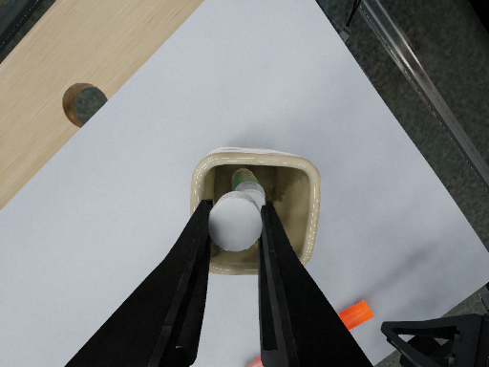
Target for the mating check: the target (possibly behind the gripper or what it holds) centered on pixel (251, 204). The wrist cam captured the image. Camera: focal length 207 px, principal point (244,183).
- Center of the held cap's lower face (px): (236,212)
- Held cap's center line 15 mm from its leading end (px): (235,219)
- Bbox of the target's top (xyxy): [238, 191, 264, 216]
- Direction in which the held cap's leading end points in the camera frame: [-0.02, -0.07, 1.00]
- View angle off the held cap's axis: 12°
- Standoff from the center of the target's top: 20.2 mm
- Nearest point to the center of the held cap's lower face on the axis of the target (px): (255,215)
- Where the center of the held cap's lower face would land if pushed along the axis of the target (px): (235,202)

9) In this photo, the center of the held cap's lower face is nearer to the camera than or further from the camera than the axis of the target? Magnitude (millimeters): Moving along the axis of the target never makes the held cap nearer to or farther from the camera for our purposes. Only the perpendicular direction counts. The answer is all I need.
3.7 mm nearer

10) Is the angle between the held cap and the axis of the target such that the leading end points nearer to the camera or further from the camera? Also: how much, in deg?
8° further

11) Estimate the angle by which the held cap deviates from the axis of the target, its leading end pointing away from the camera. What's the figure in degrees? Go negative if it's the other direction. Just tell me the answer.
+8
